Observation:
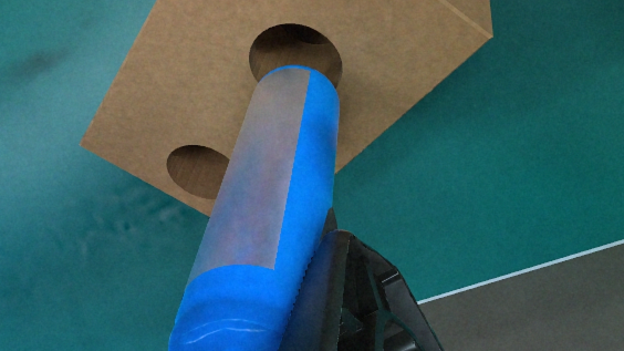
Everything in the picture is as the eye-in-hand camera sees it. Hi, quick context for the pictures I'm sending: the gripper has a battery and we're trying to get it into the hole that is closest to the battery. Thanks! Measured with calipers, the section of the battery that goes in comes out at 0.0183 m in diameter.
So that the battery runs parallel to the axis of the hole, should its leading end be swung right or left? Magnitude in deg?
2° right
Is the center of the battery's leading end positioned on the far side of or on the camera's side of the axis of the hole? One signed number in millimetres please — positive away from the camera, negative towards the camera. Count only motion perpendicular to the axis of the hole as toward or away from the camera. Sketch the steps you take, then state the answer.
Leading end at (296,102), hole at (295,65)
Gap along the axis ≈ 4.9 mm
Pushed straight in, it lands at (300,88)
Its miss has a component of 20.3 px away from the camera
Scale that way ≈ 3.74 px/mm
Offset = 20.3 / 3.74 = 5.4 mm
Final answer: 5.4
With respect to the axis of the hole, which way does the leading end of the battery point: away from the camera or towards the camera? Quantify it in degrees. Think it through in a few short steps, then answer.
If it were straight, the battery would be seen about 40° from end-on
It's seen about 29° from end-on
Its back end leans 40 - 29 = 11° towards the camera, so its leading end points away from the camera
Final answer: 11° away
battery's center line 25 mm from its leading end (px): (282,172)
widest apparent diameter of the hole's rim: 95 px
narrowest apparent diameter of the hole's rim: 77 px
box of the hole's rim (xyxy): [248, 23, 342, 102]
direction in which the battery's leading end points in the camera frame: [0.10, -0.55, 0.83]
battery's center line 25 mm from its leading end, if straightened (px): (270,189)
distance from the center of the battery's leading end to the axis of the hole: 6.0 mm
